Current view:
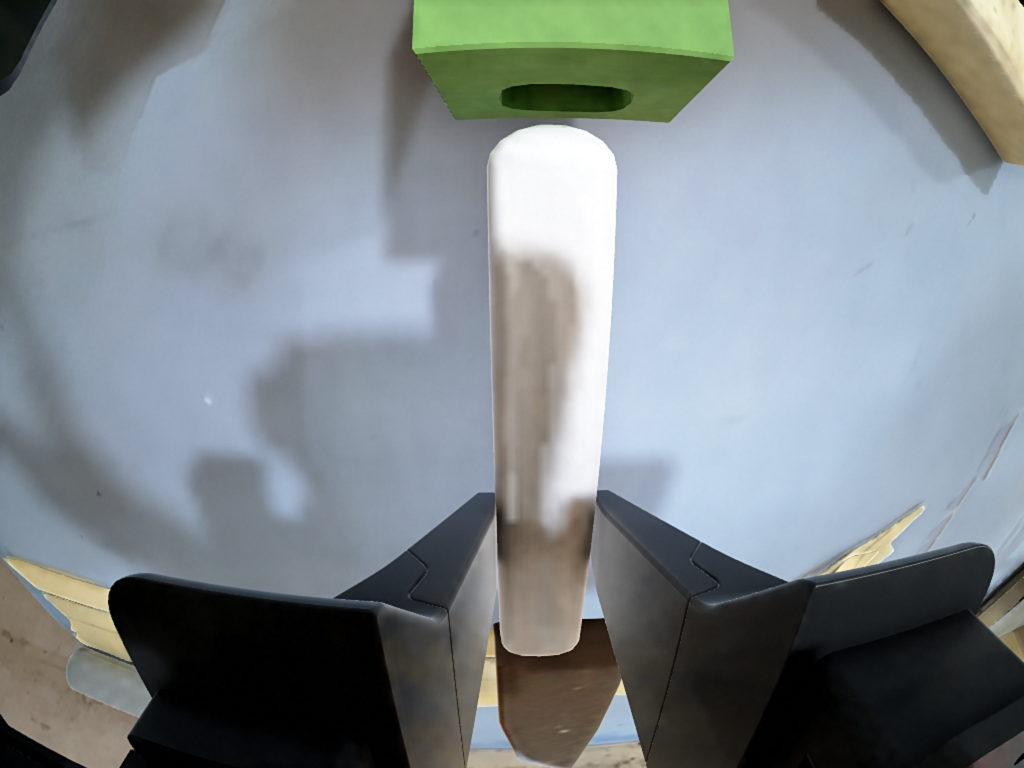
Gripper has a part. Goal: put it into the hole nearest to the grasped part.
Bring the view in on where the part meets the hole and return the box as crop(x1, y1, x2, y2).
crop(300, 0, 890, 590)
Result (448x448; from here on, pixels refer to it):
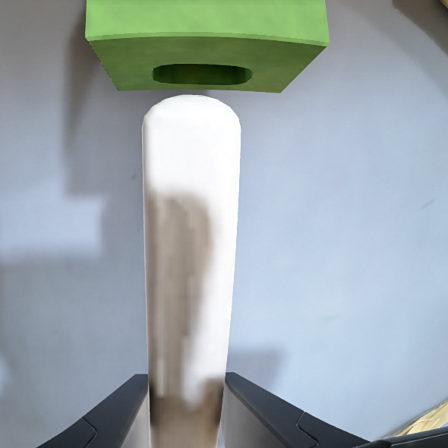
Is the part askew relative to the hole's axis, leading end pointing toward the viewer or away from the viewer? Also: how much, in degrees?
toward, 11°
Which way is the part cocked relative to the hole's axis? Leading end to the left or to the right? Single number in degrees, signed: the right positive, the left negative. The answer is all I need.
1
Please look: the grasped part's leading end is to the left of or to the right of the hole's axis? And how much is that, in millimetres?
left, 2.3 mm
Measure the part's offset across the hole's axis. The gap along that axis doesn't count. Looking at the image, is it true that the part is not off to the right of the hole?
Yes
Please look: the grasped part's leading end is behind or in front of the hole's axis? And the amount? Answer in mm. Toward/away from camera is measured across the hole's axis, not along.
in front, 0.6 mm
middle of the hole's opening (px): (202, 75)
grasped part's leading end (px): (191, 95)
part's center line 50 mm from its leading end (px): (187, 315)
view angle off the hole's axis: 72°
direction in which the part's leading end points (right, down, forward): [-0.01, -0.91, -0.42]
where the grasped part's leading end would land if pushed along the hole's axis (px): (190, 74)
